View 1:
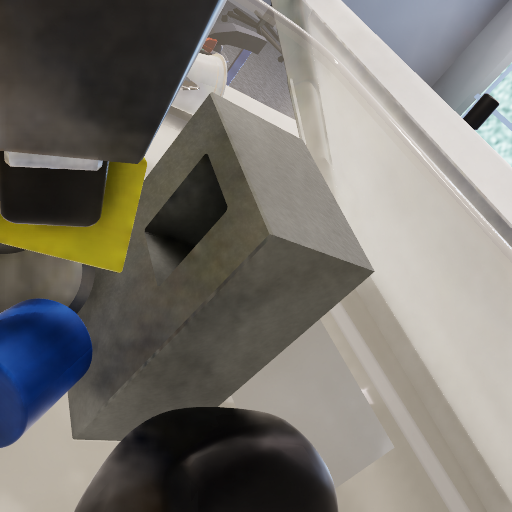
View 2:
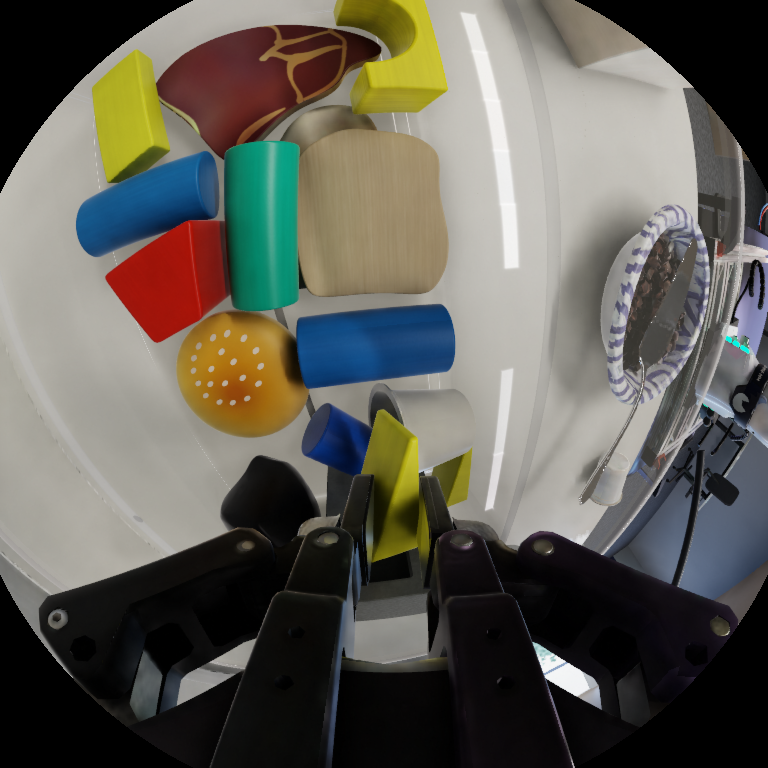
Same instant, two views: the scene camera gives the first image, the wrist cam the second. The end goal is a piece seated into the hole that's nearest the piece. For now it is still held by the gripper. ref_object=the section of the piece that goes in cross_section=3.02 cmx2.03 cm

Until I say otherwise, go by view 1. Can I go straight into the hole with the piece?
Not yet. Swing the piece's back end 12° toward the top of the picture and 11° toward the viewer, pivoting on its leading end. Turn it 16° clockwise, as seen from its back end. Move the piece 0.0007 m toward the viewer. Then push it straight in.
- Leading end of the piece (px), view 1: x=126, y=201
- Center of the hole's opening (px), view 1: x=182, y=220
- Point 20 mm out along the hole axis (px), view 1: x=114, y=197
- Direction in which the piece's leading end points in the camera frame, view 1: [0.88, 0.07, 0.47]
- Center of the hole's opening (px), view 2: x=383, y=549
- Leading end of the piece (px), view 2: x=382, y=531
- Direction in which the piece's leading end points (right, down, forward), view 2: [0.09, 0.96, 0.26]
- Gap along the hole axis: 0.0163 m
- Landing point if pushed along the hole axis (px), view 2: x=385, y=548
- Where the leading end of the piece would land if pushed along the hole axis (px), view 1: x=181, y=219
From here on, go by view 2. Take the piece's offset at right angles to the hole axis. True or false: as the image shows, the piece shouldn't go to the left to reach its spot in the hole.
False
